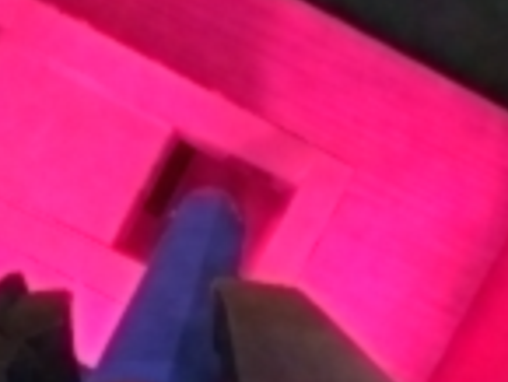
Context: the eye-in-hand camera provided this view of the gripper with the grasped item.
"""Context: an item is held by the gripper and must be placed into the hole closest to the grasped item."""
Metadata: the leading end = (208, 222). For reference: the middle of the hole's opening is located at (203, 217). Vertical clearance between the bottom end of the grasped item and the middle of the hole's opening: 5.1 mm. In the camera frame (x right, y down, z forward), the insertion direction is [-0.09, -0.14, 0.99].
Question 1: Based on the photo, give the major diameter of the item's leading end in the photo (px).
72
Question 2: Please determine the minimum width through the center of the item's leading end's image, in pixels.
71
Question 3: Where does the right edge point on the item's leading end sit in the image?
(244, 222)
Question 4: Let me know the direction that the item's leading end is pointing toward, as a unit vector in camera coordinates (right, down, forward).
[0.08, -0.10, 0.99]
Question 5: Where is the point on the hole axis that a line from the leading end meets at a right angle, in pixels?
(208, 222)
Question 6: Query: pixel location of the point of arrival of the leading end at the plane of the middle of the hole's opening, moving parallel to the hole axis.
(203, 217)
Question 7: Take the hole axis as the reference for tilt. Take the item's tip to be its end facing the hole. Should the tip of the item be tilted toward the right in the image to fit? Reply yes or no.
no
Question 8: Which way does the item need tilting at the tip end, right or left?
Left
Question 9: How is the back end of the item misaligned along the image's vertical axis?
Tilted up
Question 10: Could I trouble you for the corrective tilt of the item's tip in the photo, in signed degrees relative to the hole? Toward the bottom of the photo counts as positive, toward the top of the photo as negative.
-2.4°
